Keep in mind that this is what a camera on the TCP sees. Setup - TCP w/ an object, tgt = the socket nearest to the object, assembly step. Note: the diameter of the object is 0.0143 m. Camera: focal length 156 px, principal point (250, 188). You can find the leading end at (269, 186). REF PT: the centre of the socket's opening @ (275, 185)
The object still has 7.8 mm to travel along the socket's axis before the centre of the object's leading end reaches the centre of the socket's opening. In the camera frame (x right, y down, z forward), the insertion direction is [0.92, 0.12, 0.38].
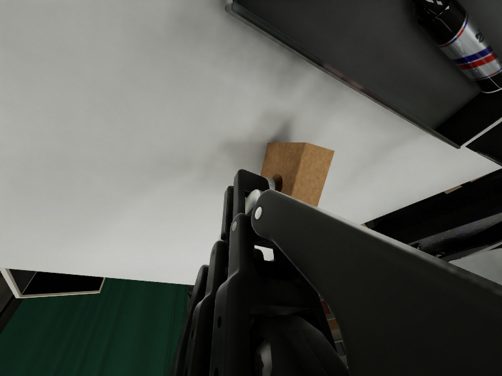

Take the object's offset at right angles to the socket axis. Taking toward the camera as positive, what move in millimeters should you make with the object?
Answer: -3.4 mm
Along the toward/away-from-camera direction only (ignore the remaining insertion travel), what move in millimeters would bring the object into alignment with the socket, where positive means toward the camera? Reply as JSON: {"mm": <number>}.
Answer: {"mm": -3.4}
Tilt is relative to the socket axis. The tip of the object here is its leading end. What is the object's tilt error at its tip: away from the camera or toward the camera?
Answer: The tip is off by 13° away from the camera.
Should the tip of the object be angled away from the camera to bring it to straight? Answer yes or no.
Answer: no
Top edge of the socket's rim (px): (277, 173)
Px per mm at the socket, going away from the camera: 0.6
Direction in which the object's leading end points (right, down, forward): [0.82, 0.09, 0.57]
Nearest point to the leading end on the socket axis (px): (267, 184)
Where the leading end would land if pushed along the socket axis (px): (277, 188)
